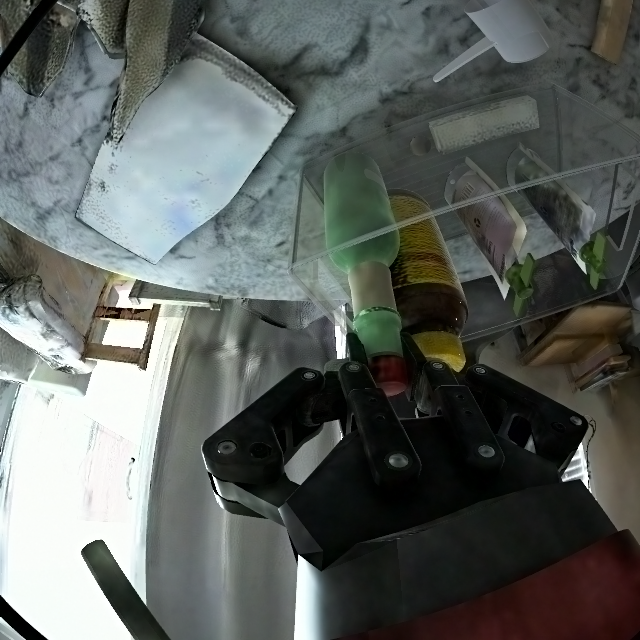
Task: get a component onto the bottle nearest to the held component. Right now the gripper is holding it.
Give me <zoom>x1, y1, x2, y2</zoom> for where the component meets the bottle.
<zoom>340, 320, 440, 420</zoom>
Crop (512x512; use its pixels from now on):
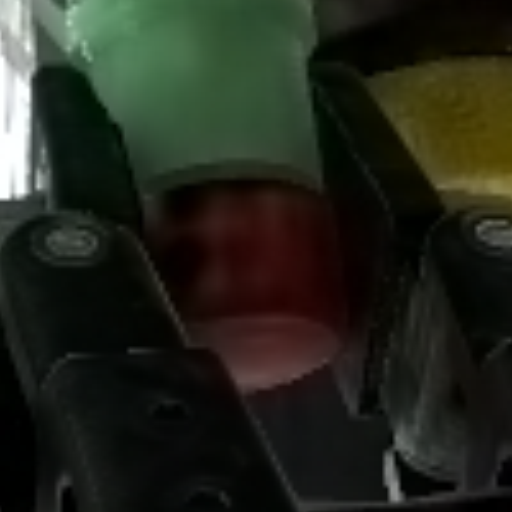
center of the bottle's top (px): (215, 215)
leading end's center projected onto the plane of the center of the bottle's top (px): (214, 226)
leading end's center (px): (215, 231)
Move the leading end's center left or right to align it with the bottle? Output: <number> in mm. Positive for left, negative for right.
-0.2
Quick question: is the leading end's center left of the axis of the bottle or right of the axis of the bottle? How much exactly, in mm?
0.2 mm left
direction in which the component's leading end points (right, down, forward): [-0.02, -0.83, 0.56]
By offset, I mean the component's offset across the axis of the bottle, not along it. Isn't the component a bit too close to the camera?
No
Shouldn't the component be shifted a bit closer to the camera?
Yes
